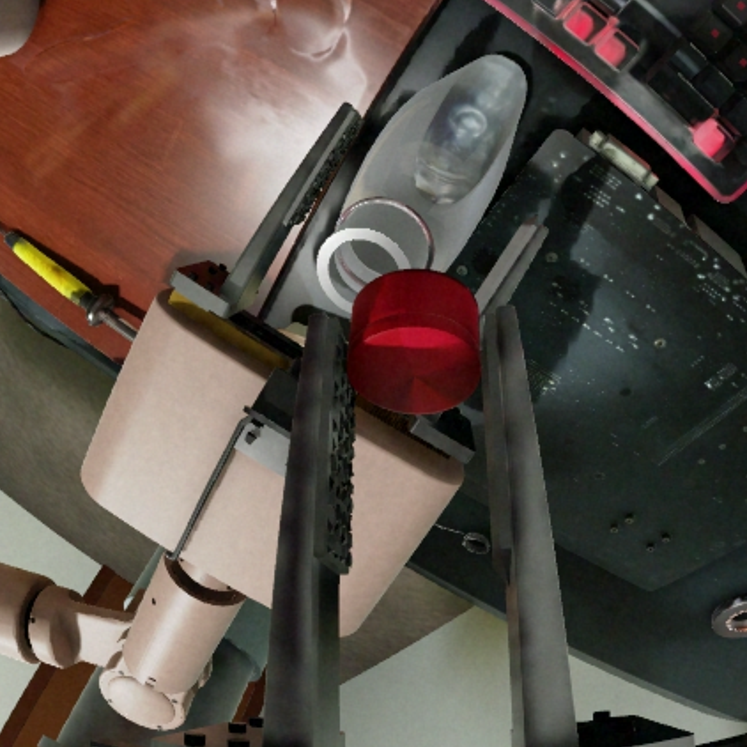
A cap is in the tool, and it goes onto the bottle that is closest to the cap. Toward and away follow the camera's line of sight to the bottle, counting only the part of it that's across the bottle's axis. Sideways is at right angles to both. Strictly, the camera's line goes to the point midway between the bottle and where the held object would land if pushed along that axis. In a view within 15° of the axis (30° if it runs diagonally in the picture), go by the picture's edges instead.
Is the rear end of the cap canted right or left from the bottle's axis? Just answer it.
right

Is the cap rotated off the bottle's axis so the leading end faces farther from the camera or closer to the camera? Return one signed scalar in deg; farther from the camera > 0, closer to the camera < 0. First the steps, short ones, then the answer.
Leading end at [416, 317]
10 mm back along its center line: [415, 349]
If it were straight, that would be at [405, 340]
The difference has a component of 4.3 px farther from the camera
At about 3.64 px/mm, that's 4.3 / 3.64 = 1.2 mm
Its rear end leans asin(1.2 / 10) = 7° that way, so its leading end points closer to the camera
Final answer: -7
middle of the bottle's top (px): [363, 274]
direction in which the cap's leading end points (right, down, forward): [-0.01, -0.74, 0.67]
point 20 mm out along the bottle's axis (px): [335, 314]
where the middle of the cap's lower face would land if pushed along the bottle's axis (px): [423, 301]
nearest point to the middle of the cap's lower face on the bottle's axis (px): [353, 289]
